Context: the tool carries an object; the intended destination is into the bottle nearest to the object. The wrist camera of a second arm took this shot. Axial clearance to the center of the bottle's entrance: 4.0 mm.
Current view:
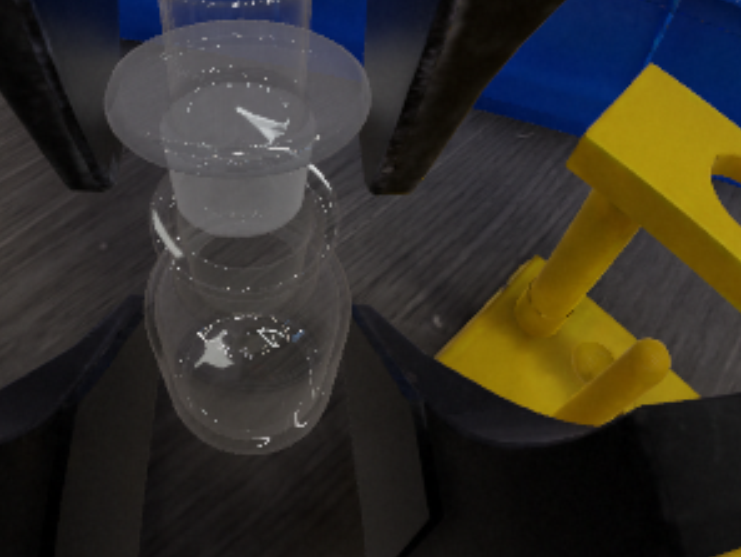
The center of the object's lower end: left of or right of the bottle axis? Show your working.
Leading end at (239, 191), bottle at (244, 208)
Gap along the axis ≈ 4.0 mm
Pushed straight in, it lands at (240, 206)
Its miss has a component of 4.0 px left
Scale that way ≈ 5.86 px/mm
Offset = 4.0 / 5.86 = 0.7 mm
Final answer: left
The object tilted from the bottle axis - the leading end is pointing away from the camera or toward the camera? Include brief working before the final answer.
If it were straight, the object would be seen about 39° from end-on
It's seen about 49° from end-on
Its upper end leans 49 - 39 = 10° away from the camera, so its leading end points toward the camera
Final answer: toward
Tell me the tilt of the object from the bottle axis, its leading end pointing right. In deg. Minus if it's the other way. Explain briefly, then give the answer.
Leading end at (239, 191)
20 mm back along its center line: (237, 88)
If it were straight, that would be at (236, 102)
The difference has a component of 1.0 px right
At about 6.99 px/mm, that's 1.0 / 6.99 = 0.1 mm
Its upper end leans asin(0.1 / 20) = 0° that way
Final answer: 0
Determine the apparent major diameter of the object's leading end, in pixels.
129 px
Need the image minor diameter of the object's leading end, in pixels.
86 px
